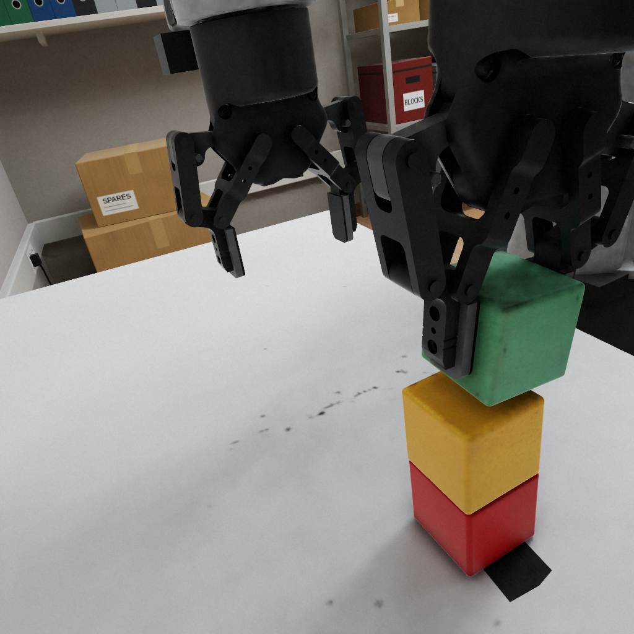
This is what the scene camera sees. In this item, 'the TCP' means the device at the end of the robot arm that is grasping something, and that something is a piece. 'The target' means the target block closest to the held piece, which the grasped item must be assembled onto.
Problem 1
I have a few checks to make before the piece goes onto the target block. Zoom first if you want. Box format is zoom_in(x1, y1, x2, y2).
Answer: zoom_in(364, 250, 634, 520)
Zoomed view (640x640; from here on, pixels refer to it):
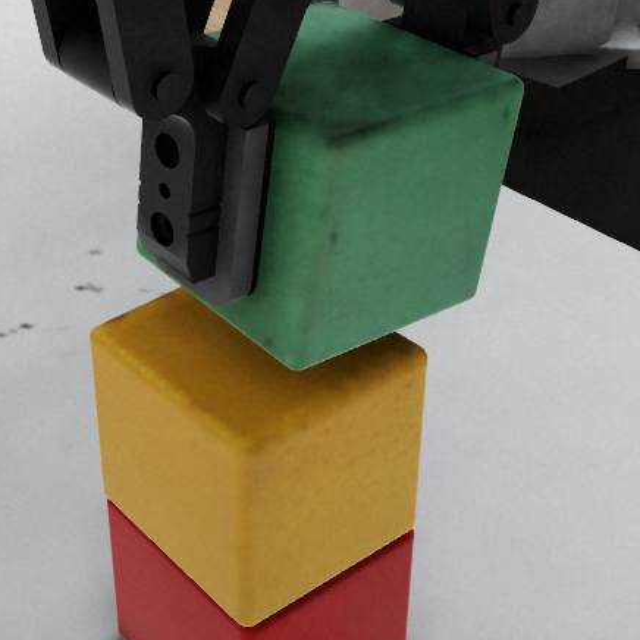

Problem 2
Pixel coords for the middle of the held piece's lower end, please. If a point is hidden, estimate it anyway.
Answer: (298, 276)

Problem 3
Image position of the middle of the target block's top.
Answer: (251, 336)

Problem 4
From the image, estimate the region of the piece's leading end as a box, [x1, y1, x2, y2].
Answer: [132, 196, 478, 378]

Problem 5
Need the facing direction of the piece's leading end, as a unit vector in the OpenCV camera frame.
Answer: [0.04, 0.88, 0.48]

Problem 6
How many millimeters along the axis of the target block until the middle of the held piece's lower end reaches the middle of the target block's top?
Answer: 7.1 mm

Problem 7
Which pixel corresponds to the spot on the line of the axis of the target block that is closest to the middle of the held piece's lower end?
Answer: (250, 307)

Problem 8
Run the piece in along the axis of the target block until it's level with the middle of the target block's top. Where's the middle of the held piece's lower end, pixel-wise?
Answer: (297, 305)

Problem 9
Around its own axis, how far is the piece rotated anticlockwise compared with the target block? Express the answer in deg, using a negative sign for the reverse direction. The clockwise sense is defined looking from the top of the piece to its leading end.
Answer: -1

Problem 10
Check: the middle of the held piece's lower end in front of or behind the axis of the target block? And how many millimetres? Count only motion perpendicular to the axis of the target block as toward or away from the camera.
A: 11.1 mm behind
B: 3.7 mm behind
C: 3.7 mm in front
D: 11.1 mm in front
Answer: A

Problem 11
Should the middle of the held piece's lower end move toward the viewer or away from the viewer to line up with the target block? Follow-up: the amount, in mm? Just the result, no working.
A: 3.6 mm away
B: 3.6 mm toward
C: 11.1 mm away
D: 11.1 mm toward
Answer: D

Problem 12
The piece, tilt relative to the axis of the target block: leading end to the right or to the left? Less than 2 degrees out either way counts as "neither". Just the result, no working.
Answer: left

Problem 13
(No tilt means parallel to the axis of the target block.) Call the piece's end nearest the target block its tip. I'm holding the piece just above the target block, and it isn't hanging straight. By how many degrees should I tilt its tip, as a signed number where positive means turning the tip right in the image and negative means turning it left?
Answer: 6°

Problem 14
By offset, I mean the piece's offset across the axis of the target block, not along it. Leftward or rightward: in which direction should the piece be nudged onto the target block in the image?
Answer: Leftward

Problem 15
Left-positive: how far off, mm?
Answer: -9.0 mm
